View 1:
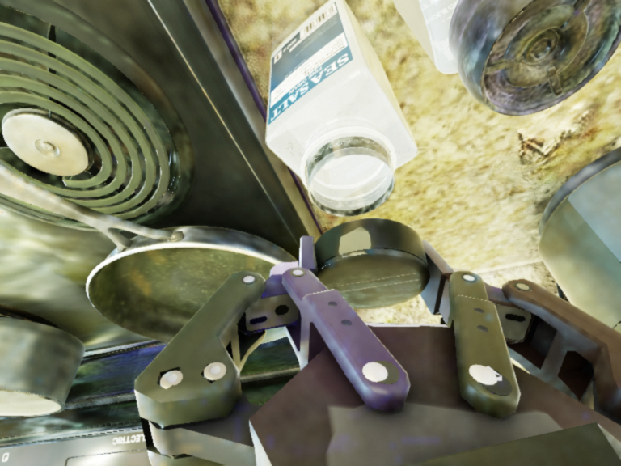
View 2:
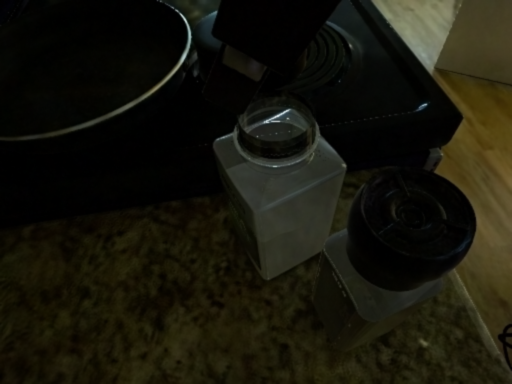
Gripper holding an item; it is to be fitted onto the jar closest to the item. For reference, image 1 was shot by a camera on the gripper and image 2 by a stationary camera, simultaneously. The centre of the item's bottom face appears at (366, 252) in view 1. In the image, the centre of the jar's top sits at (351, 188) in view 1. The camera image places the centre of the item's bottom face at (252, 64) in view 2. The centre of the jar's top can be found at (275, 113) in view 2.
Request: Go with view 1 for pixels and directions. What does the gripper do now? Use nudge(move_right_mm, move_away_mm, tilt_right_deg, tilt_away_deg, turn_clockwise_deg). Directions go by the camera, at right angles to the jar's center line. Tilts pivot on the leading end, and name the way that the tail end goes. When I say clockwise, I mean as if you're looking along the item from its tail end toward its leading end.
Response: nudge(-1.1, -11.4, 4, -1, 0)
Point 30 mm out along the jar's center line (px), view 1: (359, 230)
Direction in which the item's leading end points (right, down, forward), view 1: [0.02, -0.80, 0.61]
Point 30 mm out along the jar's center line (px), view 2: (274, 70)
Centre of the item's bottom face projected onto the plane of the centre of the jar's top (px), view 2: (257, 117)
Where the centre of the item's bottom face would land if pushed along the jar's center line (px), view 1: (356, 202)
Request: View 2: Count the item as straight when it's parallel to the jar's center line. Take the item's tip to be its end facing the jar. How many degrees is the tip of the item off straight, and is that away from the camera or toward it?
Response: 4°, toward the camera
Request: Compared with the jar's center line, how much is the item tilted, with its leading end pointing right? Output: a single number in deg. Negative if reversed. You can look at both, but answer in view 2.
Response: +1
